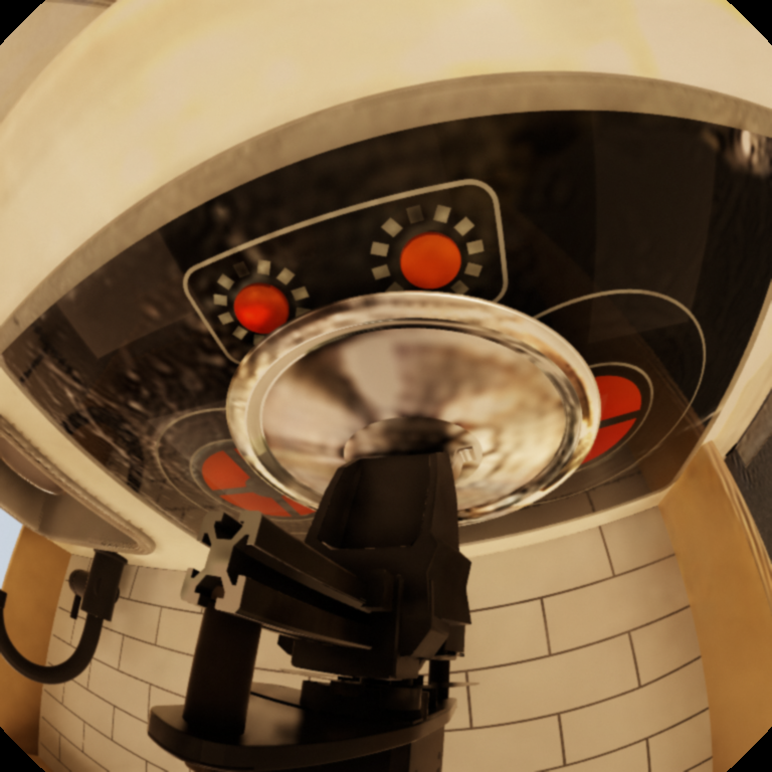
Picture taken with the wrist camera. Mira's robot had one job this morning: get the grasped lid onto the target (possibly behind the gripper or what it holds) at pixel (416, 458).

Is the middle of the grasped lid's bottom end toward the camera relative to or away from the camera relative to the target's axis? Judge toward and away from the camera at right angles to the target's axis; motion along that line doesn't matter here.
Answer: toward

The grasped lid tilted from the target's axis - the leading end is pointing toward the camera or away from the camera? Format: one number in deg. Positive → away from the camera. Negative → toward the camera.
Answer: -1

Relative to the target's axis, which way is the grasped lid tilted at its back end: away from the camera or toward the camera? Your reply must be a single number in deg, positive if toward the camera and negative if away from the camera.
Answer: -1

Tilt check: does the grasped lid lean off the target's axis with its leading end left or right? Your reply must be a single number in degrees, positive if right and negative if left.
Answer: 5

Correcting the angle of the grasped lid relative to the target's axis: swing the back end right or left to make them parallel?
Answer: right

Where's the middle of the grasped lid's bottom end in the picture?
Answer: (413, 450)

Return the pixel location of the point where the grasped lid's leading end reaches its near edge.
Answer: (398, 316)

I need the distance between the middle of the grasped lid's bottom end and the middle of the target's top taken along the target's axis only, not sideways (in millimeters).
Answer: 9.4 mm

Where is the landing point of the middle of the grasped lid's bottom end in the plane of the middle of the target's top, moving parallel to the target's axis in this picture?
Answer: (410, 423)

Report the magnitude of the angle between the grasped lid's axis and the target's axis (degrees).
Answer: 5°
